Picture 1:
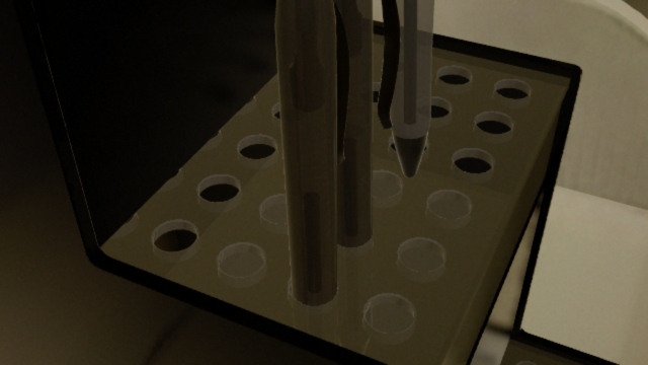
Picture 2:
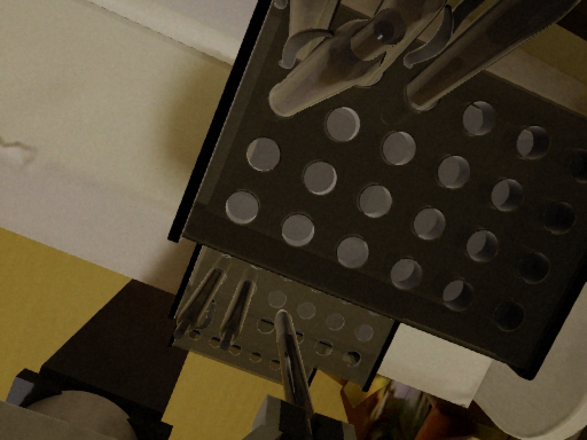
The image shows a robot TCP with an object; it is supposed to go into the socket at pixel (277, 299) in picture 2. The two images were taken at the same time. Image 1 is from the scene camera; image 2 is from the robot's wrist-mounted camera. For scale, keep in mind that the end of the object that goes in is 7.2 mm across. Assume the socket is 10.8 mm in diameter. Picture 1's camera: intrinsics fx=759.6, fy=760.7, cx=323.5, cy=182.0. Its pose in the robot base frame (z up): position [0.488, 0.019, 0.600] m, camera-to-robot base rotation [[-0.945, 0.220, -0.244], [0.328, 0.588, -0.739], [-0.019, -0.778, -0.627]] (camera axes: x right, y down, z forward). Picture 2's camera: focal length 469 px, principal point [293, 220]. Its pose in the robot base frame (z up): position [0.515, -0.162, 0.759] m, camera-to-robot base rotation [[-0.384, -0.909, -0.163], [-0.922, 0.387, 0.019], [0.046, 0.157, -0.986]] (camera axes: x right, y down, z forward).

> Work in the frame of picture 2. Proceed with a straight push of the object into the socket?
No. Tilt the object's rear end 2° left and 3° to the far side, pivoting on its leading end. Shift the object 3 mm left and 8 mm to the near side. Then guide it straight in.
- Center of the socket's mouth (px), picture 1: [381, 183]
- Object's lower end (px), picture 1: [409, 175]
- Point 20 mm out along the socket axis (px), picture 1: [383, 122]
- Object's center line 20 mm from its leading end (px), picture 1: [410, 112]
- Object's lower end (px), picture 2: [281, 311]
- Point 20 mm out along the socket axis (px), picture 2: [277, 310]
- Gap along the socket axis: 1 mm
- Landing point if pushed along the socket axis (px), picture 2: [281, 311]
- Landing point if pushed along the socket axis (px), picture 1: [409, 177]

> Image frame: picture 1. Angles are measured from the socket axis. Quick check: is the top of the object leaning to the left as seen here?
Yes.

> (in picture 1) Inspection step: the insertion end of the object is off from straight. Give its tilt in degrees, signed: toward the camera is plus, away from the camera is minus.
2°

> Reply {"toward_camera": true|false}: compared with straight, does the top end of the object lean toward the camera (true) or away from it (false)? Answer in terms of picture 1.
{"toward_camera": false}
